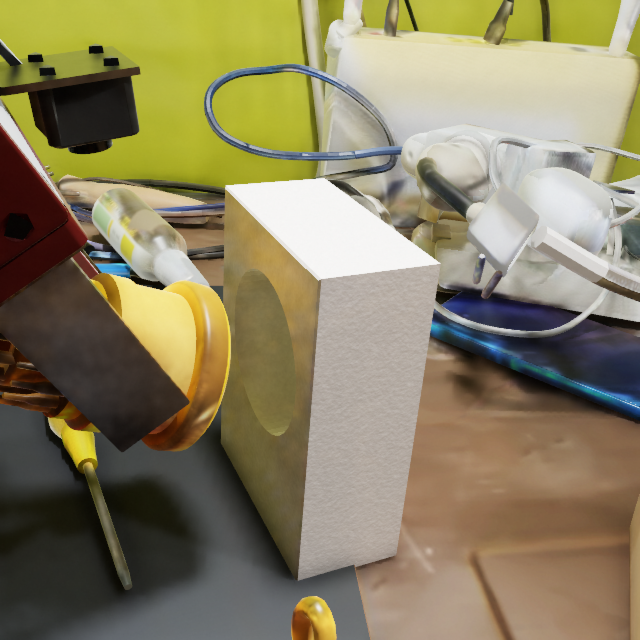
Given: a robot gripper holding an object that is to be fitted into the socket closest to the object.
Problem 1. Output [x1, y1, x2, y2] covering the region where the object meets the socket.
[40, 170, 400, 530]
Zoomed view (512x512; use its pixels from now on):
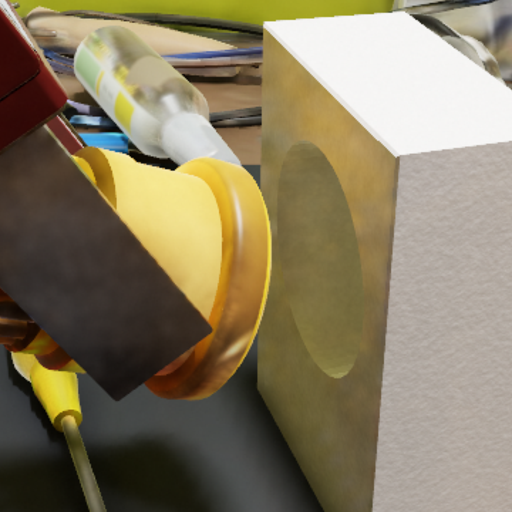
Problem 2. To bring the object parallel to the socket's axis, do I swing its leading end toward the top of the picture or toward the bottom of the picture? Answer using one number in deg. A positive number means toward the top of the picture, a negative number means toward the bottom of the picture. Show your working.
Leading end at (213, 281)
10 mm back along its center line: (175, 274)
If it were straight, that would be at (172, 287)
The difference has a component of 12.5 px toward the top of the picture
At about 4.31 px/mm, that's 12.5 / 4.31 = 2.9 mm
Its back end leans asin(2.9 / 10) = 17° that way, so its leading end points toward the bottom of the picture
=> +17
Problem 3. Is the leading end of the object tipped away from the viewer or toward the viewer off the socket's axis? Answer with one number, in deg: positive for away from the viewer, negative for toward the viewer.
+15
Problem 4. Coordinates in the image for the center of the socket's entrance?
(316, 259)
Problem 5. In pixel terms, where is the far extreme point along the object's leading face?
(163, 281)
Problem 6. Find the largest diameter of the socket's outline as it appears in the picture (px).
240 px
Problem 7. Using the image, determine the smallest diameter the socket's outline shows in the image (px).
79 px
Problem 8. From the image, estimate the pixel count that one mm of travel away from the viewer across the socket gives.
1.3
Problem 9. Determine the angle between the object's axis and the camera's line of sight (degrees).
63 degrees
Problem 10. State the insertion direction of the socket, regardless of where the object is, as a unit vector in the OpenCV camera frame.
[0.91, -0.14, 0.40]
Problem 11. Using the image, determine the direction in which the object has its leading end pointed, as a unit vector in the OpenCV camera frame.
[0.79, 0.18, 0.58]
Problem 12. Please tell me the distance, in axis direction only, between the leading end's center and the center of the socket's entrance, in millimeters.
26.2 mm
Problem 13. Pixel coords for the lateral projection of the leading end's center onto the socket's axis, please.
(212, 276)
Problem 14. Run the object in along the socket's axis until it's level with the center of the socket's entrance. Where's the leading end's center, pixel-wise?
(317, 264)
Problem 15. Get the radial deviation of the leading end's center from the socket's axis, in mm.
1.2 mm
